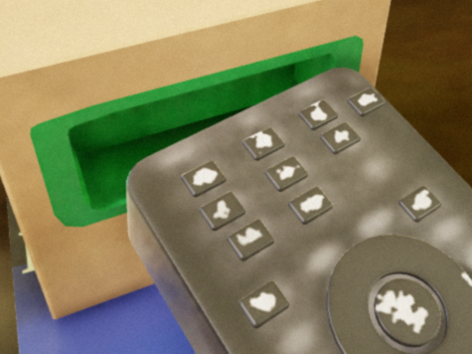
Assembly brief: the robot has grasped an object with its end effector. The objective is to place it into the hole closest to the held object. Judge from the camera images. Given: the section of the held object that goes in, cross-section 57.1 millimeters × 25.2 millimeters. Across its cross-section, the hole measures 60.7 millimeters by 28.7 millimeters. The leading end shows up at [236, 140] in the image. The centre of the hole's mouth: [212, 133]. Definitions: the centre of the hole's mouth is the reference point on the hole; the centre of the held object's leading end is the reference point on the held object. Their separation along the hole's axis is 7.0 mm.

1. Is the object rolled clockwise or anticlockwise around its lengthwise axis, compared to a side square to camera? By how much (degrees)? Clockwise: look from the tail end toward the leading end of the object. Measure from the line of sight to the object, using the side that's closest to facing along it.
25° clockwise
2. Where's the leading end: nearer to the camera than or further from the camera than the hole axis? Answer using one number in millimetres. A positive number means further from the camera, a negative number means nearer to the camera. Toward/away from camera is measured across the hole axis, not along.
-2.3
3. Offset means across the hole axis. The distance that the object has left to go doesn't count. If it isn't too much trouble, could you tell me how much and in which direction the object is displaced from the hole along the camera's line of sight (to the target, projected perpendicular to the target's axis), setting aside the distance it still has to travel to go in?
2.3 mm toward the camera
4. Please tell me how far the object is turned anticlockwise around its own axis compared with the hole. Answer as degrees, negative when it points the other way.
-1
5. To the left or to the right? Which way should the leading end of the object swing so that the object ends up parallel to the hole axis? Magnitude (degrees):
7° right
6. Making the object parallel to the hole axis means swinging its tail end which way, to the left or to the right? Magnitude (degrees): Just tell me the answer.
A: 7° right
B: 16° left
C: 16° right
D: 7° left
D
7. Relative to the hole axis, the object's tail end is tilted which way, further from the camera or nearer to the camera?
Further
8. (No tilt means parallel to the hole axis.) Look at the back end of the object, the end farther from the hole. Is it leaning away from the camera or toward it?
Away
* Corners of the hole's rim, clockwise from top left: [65, 125], [337, 51], [325, 140], [88, 215]
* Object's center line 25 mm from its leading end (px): [307, 232]
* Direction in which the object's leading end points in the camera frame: [-0.56, -0.67, 0.49]
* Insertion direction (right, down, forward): [-0.39, -0.59, 0.71]
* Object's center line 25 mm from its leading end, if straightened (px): [287, 230]
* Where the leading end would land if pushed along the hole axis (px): [224, 119]
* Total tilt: 16°
